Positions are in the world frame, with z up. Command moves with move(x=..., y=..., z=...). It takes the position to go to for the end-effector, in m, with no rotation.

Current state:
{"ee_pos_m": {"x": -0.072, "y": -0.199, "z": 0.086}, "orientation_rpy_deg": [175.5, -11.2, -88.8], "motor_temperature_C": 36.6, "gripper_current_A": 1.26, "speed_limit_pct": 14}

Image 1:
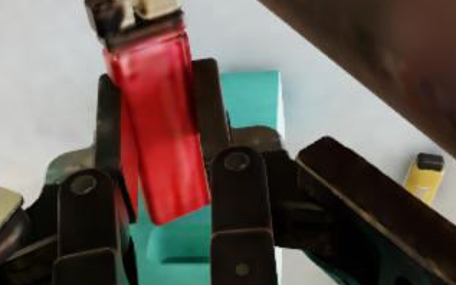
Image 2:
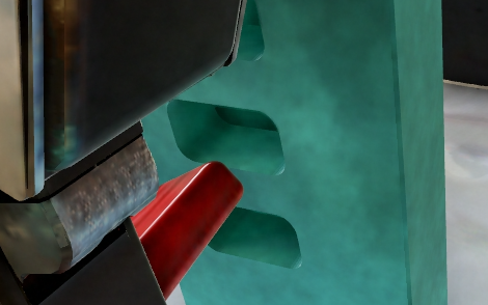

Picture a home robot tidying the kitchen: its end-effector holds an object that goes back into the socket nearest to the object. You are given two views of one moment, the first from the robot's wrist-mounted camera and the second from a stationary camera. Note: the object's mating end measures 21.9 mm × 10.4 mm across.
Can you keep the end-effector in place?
move(x=-0.072, y=-0.199, z=0.086)
